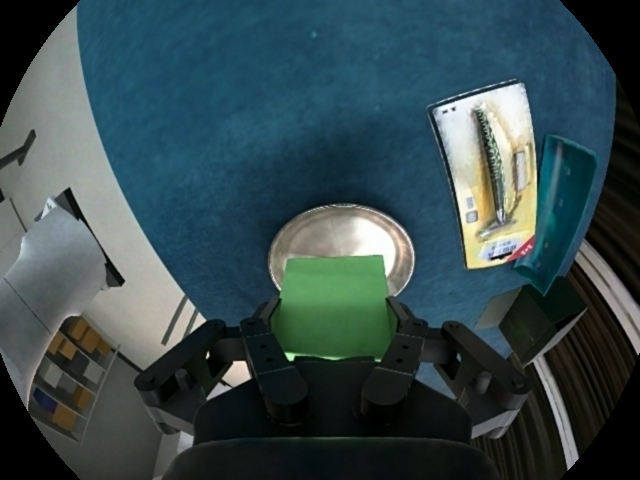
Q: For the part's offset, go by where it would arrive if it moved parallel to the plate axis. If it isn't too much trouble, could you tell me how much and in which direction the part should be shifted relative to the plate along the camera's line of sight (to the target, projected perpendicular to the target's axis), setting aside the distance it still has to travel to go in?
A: 12.6 mm away from the camera

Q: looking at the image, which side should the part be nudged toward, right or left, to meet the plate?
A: right

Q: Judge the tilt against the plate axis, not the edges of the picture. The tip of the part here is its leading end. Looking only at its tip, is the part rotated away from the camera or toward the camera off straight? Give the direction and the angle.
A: Toward the camera, 3.5°
